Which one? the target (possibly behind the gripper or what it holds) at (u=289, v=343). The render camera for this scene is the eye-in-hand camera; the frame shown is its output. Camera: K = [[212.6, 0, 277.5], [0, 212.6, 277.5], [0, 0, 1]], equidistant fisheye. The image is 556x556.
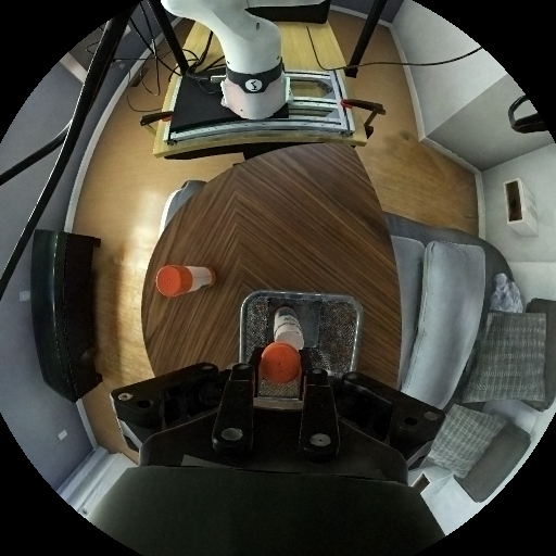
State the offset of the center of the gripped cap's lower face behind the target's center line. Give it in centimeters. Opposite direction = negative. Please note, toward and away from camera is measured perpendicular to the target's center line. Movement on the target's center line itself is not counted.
0.5
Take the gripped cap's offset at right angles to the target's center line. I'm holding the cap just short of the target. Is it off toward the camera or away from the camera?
It's off away from the camera.
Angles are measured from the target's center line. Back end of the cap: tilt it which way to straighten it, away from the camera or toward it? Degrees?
Away from the camera, 16.6°
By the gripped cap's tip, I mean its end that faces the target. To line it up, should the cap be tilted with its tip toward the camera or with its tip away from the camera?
Tilt it 16.6° with its tip toward the camera.
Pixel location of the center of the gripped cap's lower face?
(280, 359)
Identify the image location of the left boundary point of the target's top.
(275, 345)
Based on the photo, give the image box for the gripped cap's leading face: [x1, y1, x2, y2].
[261, 341, 298, 377]
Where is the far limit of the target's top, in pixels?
(290, 356)
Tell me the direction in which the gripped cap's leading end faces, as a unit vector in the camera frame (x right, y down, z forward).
[0.00, 0.25, 0.97]
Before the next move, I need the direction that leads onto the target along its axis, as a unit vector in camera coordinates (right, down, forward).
[-0.01, -0.04, 1.00]
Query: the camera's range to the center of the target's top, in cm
18.0 cm
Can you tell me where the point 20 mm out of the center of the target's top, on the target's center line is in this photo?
(291, 352)
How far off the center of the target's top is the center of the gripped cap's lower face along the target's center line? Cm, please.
Unclear from this far: about 0.3 to 2.2 cm. A closer look would help.
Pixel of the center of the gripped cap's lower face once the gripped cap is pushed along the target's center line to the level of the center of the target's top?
(279, 349)
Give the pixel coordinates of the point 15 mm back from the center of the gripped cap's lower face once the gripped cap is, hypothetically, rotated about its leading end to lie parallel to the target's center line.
(280, 368)
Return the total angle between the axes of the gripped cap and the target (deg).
16.6
